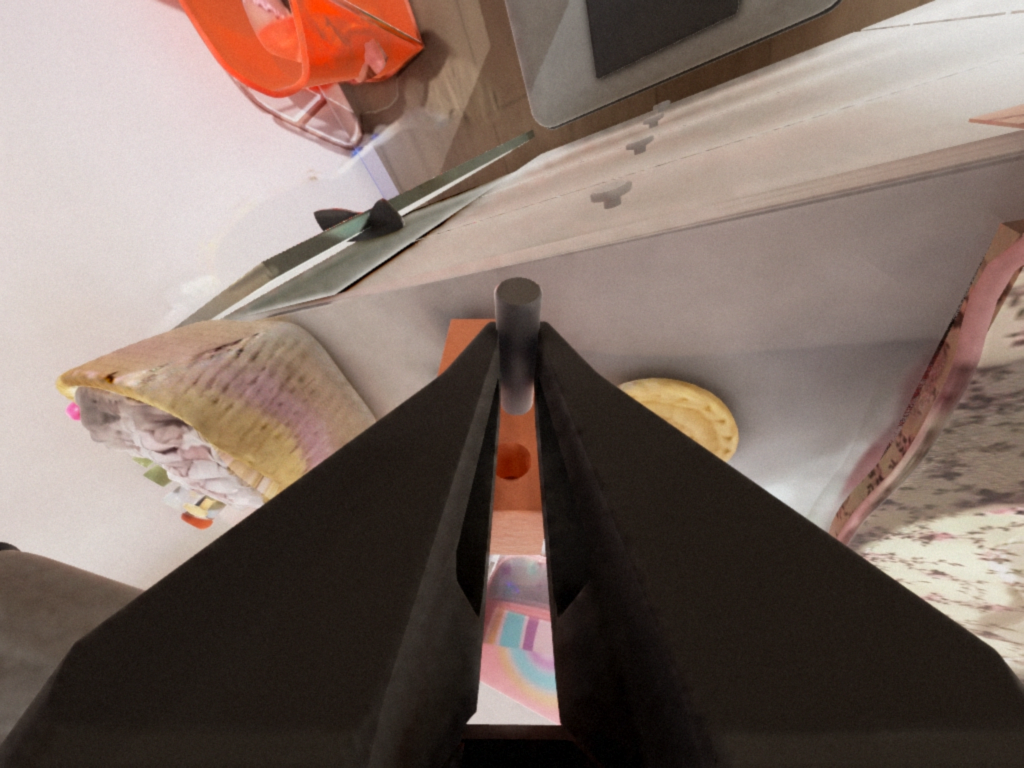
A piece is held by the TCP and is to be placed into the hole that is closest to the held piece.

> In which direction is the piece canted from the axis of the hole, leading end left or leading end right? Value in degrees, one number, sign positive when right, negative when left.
0

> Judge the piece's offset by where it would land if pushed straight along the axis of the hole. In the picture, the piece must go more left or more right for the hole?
More left

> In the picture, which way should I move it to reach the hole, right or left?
left

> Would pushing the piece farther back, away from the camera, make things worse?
Yes

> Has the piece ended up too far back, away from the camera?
Yes

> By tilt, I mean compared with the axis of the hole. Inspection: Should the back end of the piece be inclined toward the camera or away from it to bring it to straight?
The back end should be inclined 8° away from the camera.

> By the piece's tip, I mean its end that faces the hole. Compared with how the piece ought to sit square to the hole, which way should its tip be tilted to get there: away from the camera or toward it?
Toward it

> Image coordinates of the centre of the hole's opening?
(510, 460)

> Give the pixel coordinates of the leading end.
(516, 404)

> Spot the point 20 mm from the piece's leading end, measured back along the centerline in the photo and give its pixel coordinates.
(517, 364)

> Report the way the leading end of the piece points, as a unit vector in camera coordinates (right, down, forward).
[0.00, 0.58, 0.81]

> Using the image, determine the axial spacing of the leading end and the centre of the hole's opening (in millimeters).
23.9 mm

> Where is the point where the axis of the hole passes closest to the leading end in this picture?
(509, 419)

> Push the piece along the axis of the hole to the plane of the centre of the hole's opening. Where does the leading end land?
(516, 445)
